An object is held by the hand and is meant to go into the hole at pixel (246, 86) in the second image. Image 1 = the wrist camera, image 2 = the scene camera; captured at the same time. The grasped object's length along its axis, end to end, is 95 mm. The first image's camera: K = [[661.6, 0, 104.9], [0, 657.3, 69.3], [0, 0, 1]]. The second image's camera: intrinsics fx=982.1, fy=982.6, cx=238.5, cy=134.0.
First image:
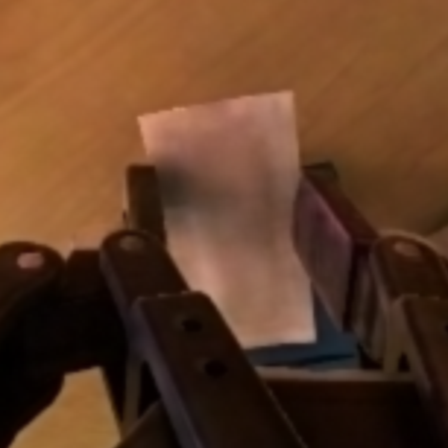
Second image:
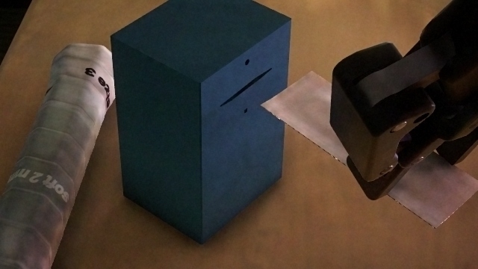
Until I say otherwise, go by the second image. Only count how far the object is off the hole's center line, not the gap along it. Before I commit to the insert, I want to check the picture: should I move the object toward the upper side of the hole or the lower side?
Move it toward the lower side in the picture.
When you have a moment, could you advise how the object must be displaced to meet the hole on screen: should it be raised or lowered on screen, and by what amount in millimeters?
Lowered, 7.8 mm
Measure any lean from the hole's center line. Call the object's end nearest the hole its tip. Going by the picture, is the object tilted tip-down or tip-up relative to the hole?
tip-up
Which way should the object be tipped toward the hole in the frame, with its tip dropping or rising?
dropping
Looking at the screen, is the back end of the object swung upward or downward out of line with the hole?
downward
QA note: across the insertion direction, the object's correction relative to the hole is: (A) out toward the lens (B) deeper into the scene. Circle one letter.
A
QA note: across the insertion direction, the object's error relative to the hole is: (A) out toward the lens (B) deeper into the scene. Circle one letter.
B
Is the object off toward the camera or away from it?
away
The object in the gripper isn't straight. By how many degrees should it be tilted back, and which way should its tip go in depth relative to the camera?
2°, tip away from the camera
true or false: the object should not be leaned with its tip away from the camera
false
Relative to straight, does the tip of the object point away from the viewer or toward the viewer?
toward
